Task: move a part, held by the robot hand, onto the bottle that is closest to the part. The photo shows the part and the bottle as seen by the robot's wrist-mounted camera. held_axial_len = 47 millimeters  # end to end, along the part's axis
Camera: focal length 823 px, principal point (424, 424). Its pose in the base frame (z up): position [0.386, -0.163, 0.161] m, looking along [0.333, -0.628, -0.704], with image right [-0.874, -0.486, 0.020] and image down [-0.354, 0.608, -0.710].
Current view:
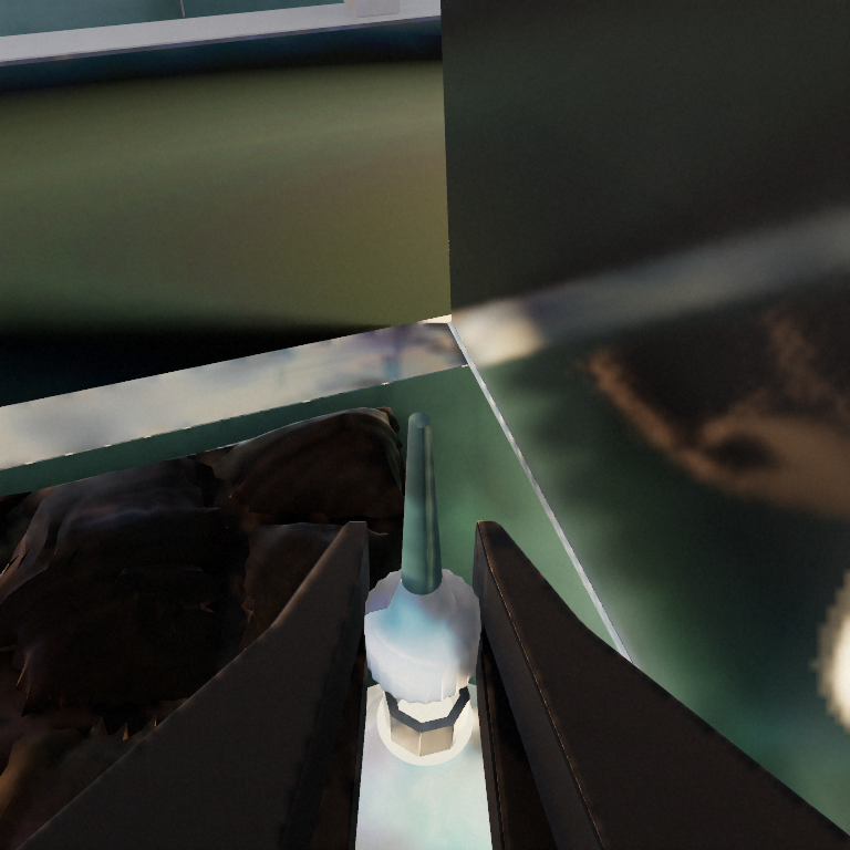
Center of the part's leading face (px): (422, 650)
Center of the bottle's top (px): (426, 690)
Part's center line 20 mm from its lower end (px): (421, 570)
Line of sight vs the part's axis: 29°
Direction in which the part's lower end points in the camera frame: [0.01, 0.69, 0.72]
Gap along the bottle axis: 4.2 mm
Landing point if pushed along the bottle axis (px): (422, 665)
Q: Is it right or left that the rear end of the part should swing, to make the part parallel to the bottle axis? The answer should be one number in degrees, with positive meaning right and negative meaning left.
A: 1
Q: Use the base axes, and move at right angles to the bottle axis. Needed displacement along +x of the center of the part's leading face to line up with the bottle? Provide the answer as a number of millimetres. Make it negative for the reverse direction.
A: -2.4
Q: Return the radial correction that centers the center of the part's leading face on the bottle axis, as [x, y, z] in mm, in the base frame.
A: [-2.4, 3.1, 0.0]
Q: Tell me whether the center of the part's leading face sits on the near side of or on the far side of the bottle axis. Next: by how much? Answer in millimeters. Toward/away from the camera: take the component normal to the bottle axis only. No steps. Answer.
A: 3.9 mm to the far side
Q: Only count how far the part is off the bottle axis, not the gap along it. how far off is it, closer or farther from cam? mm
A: farther, 3.9 mm
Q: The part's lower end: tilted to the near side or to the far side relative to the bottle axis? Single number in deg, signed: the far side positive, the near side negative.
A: 1
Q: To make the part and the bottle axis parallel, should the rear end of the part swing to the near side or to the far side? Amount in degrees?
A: 1° to the far side
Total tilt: 2°
